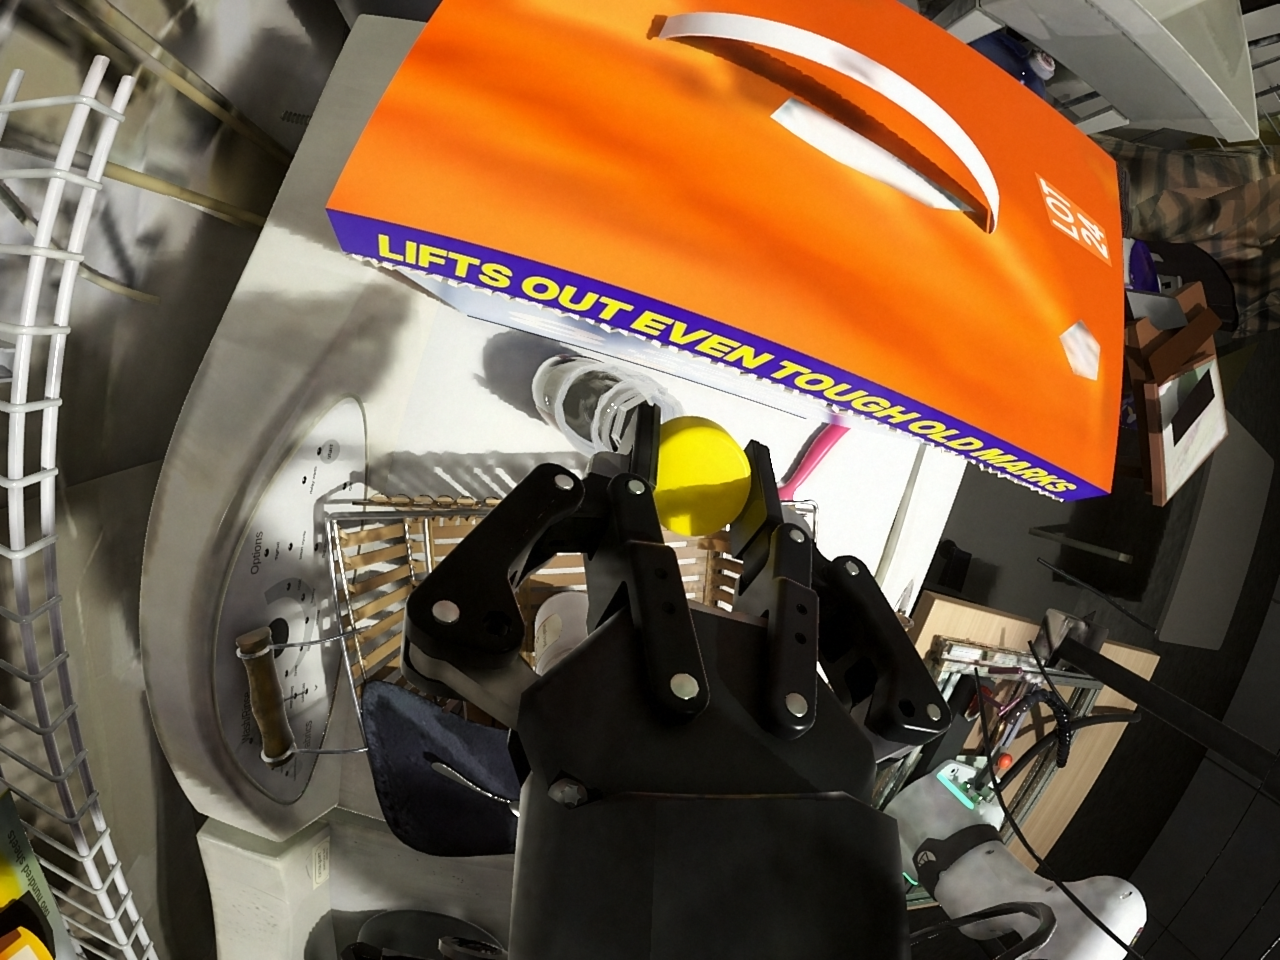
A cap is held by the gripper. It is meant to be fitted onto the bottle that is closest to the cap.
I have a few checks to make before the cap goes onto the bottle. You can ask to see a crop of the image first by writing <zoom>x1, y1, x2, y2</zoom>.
<zoom>580, 340, 790, 550</zoom>
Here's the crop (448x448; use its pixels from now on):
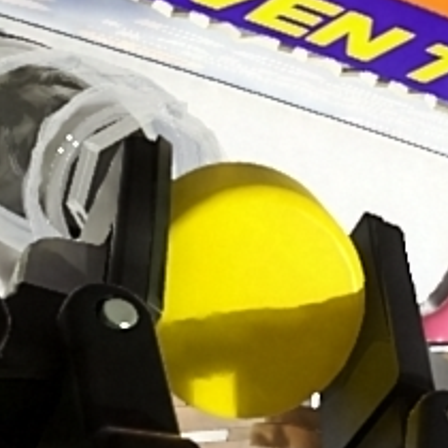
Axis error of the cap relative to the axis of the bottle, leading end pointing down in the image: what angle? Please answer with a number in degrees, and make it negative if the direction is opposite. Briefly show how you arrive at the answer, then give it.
Leading end at (233, 275)
10 mm back along its center line: (246, 294)
If it were straight, that would be at (250, 286)
The difference has a component of 7.9 px down in the image
At about 6.74 px/mm, that's 7.9 / 6.74 = 1.2 mm
Its tail end leans asin(1.2 / 10) = 7° that way, so its leading end points up in the image
Answer: -7
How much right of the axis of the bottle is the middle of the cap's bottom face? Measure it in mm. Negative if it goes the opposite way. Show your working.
Leading end at (233, 275), bottle at (160, 198)
Gap along the axis ≈ 31.7 mm
Pushed straight on, it lands at (189, 246)
Its miss has a component of 28.7 px right
Scale that way ≈ 5.55 px/mm
Offset = 28.7 / 5.55 = 5.2 mm
Answer: 5.2
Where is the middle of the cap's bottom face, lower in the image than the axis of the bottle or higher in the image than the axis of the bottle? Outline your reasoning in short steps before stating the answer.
Leading end at (233, 275), bottle at (160, 198)
Gap along the axis ≈ 31.7 mm
Pushed straight on, it lands at (189, 246)
Its miss has a component of 48.2 px down in the image
Scale that way ≈ 5.62 px/mm
Offset = 48.2 / 5.62 = 8.6 mm
Answer: lower
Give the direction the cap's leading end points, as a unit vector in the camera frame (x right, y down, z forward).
[-0.11, -0.30, 0.95]
